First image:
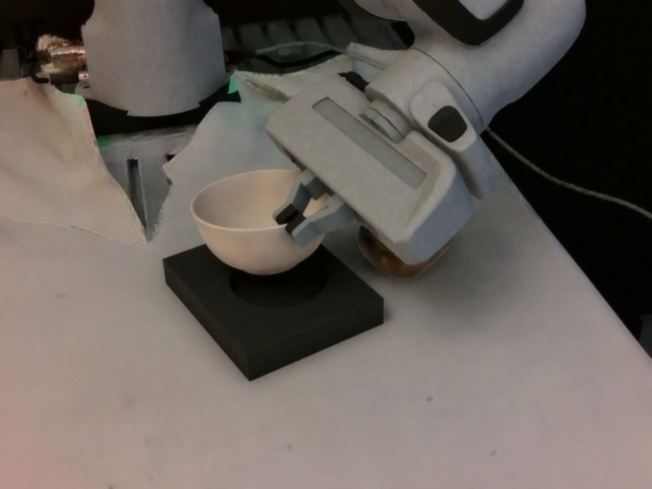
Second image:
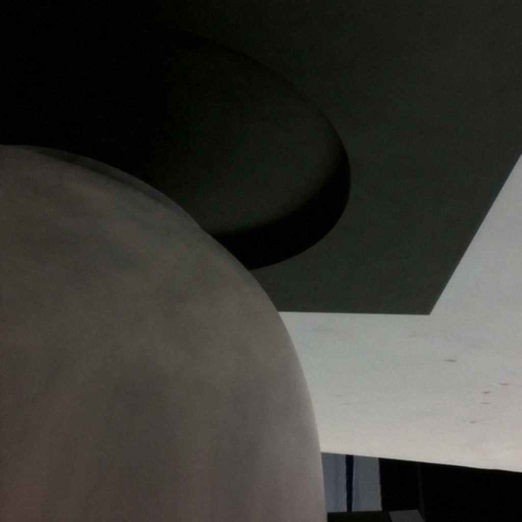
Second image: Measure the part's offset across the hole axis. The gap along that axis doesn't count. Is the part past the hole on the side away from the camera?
Yes
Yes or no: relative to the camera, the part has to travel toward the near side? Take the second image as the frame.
Yes
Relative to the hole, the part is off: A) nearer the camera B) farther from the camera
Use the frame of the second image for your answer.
B
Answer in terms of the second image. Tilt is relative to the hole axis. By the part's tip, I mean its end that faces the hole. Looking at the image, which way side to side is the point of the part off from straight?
Right
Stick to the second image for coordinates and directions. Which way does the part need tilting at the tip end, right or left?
Left
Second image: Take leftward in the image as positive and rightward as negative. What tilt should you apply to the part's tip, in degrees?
7°
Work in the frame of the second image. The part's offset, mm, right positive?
-12.0 mm
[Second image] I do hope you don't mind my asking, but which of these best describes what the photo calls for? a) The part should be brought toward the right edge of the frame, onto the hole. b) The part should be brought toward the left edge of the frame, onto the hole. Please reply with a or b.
a
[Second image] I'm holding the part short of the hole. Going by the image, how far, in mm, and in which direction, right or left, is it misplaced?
12.0 mm, left
